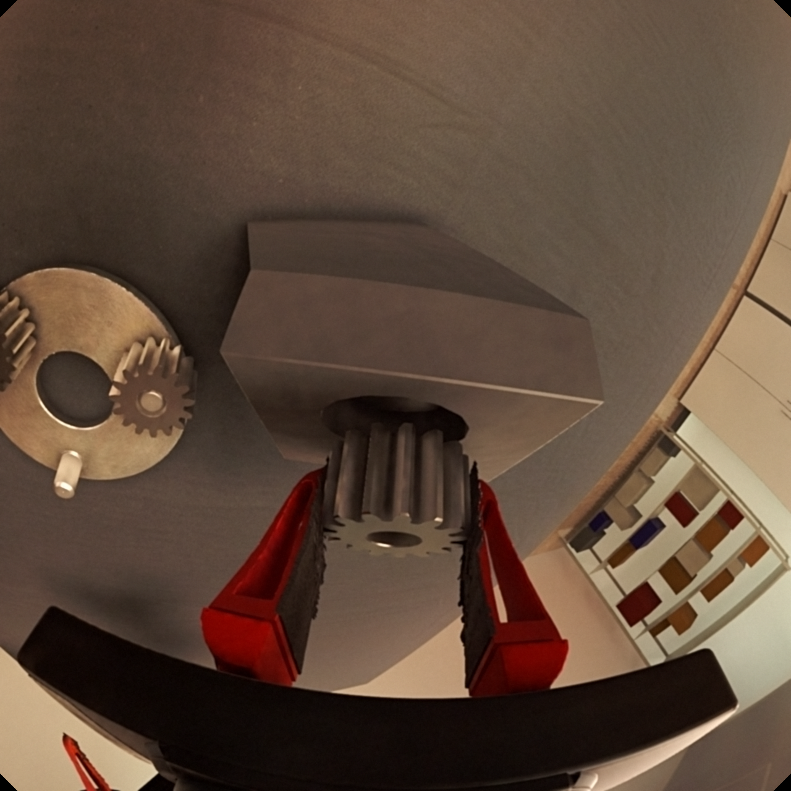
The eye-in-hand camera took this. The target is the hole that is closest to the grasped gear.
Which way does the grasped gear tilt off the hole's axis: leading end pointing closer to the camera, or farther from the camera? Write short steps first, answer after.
If it were straight, the grasped gear would be seen about 75° from end-on
It's seen about 62° from end-on
Its rear end leans 75 - 62 = 13° closer to the camera, so its leading end points farther from the camera
Final answer: Farther

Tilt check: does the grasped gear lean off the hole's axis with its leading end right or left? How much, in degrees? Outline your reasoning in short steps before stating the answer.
Leading end at (399,460)
20 mm back along its center line: (395,521)
If it were straight, that would be at (393,524)
The difference has a component of 1.4 px right
At about 3.48 px/mm, that's 1.4 / 3.48 = 0.4 mm
Its rear end leans asin(0.4 / 20) = 1° that way, so its leading end points left
Final answer: Left, 1°

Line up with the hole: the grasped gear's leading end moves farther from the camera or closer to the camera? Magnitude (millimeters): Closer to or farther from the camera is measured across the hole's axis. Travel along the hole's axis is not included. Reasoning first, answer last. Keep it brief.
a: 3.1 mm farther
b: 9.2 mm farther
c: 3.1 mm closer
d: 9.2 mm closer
Leading end at (399,460), hole at (393,427)
Gap along the axis ≈ 9.3 mm
Pushed straight in, it lands at (401,432)
Its miss has a component of 3.4 px farther from the camera
Scale that way ≈ 1.1 px/mm
Offset = 3.4 / 1.1 = 3.1 mm
Final answer: c

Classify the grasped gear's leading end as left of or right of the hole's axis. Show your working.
Leading end at (399,460), hole at (393,427)
Gap along the axis ≈ 9.3 mm
Pushed straight in, it lands at (401,432)
Its miss has a component of 8.0 px right
Scale that way ≈ 3.21 px/mm
Offset = 8.0 / 3.21 = 2.5 mm
Final answer: Right

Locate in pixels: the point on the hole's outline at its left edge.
(320,420)

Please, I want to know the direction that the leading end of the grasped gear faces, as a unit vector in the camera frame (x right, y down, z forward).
[0.06, -0.78, 0.62]
